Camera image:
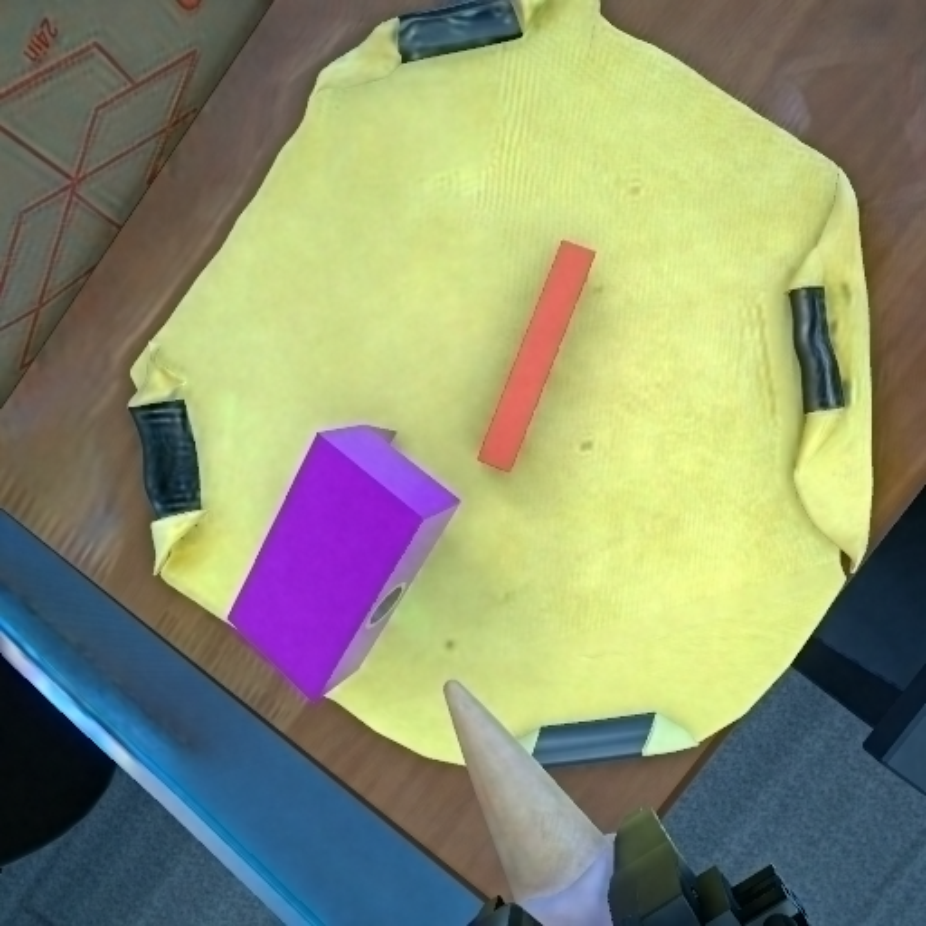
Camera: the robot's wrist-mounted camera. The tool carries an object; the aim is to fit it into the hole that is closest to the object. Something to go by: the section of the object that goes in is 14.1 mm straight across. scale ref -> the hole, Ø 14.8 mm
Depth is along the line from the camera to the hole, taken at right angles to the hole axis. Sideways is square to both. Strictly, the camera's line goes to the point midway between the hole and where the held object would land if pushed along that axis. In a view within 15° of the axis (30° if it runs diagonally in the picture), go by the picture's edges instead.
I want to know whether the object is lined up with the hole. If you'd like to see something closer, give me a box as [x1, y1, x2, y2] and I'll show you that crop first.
[260, 480, 650, 870]
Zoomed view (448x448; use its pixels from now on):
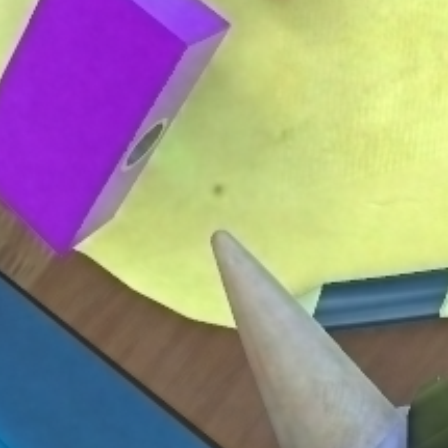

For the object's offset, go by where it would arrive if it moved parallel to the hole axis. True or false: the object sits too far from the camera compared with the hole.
False

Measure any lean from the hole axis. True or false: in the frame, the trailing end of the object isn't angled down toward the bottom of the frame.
False

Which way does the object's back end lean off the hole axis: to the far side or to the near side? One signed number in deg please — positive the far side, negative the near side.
-1

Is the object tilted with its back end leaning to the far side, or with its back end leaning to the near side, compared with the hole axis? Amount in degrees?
near side, 1 degree
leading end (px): [215, 231]
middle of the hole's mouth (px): [145, 144]
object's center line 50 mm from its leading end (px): [329, 427]
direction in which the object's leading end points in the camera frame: [-0.52, -0.78, 0.35]
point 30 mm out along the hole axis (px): [229, 217]
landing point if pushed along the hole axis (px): [127, 152]
